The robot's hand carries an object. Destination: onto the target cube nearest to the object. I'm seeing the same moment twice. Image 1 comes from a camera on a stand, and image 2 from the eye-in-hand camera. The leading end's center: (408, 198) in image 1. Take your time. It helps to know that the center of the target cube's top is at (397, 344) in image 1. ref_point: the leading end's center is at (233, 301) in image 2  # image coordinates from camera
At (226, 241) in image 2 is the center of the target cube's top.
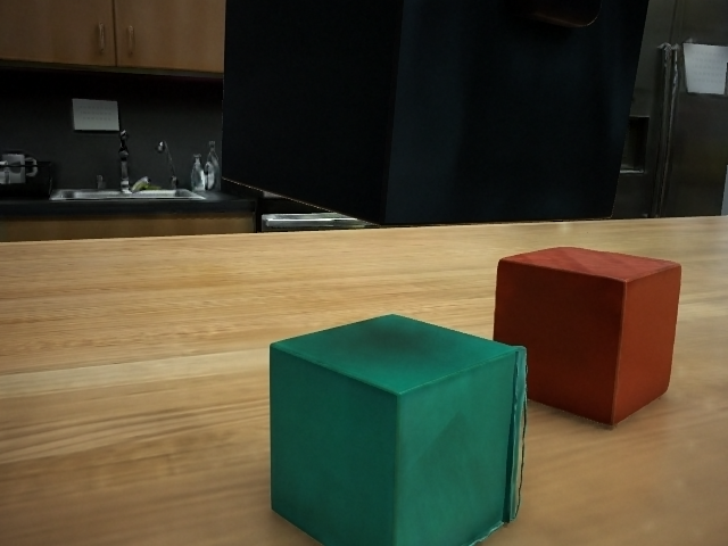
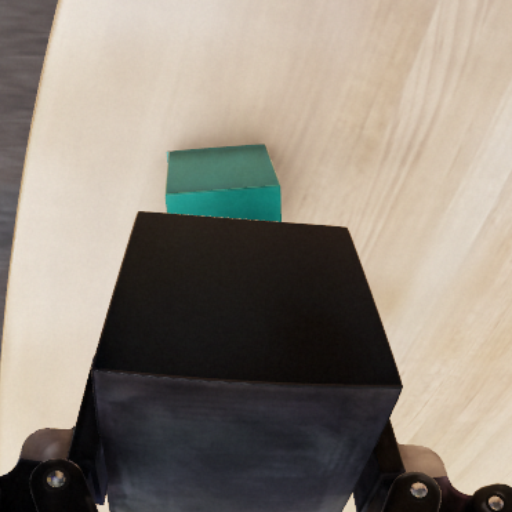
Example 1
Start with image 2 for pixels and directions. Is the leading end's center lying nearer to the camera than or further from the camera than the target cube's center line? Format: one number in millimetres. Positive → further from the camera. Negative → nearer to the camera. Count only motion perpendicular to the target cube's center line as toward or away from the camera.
2.4

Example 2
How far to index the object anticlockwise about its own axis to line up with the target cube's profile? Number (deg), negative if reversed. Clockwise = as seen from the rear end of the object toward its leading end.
8

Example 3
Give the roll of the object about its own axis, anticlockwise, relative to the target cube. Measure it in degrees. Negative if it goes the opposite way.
-8

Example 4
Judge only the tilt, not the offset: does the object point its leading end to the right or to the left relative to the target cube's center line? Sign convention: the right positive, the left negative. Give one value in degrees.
4

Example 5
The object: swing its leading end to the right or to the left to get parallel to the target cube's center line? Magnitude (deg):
left, 4 degrees

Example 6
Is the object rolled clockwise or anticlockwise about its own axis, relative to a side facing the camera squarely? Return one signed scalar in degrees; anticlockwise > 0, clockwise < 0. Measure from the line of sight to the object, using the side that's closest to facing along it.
-6

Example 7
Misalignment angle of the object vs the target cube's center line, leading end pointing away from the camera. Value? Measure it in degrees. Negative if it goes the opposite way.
-1

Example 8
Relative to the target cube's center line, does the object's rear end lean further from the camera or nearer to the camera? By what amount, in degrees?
further, 1 degree
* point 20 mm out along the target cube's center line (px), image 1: (399, 264)
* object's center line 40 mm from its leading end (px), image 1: (425, 19)
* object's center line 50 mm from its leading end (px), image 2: (234, 417)
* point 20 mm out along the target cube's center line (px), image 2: (229, 270)
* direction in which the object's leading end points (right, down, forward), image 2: [0.00, -0.49, 0.87]
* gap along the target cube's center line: 35.5 mm
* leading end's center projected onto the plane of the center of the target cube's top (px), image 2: (227, 247)
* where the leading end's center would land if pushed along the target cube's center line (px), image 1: (403, 342)
